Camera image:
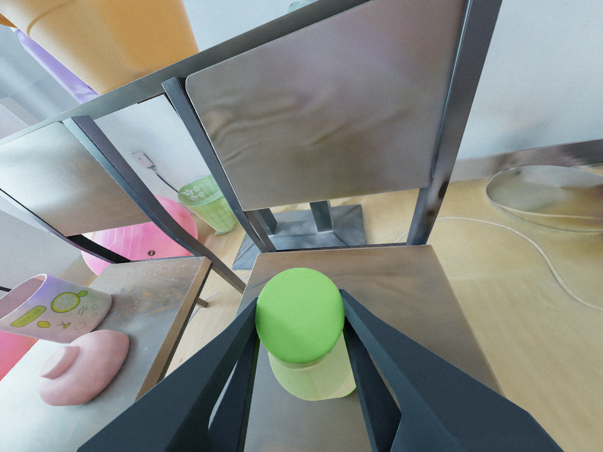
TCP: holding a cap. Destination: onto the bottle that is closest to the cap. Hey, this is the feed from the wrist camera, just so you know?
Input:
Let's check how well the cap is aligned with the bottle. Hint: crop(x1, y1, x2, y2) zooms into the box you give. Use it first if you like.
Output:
crop(220, 260, 400, 440)
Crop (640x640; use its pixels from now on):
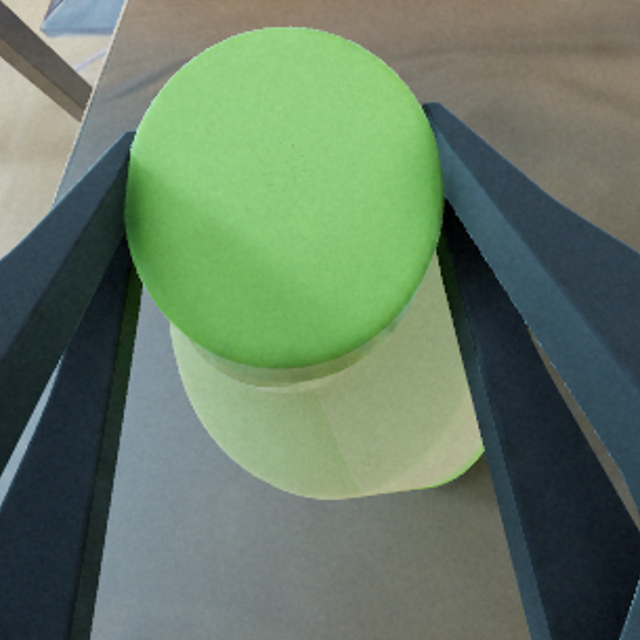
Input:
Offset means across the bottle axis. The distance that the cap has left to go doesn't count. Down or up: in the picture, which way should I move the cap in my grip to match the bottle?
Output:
down
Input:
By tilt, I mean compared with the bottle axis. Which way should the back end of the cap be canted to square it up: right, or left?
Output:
It should be canted left.
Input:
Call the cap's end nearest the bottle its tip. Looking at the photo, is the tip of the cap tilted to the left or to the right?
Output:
To the left.
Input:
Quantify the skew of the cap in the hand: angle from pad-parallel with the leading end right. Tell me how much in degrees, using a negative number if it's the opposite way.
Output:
1.8
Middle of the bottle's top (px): (273, 241)
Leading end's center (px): (288, 208)
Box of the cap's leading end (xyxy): [151, 79, 428, 381]
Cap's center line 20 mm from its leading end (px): (282, 170)
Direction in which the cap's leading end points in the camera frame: [0.05, 0.68, 0.73]
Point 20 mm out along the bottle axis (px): (238, 210)
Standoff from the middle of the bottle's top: 6 mm
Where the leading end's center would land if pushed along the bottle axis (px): (297, 217)
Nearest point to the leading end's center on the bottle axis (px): (263, 232)
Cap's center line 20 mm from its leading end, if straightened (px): (255, 171)
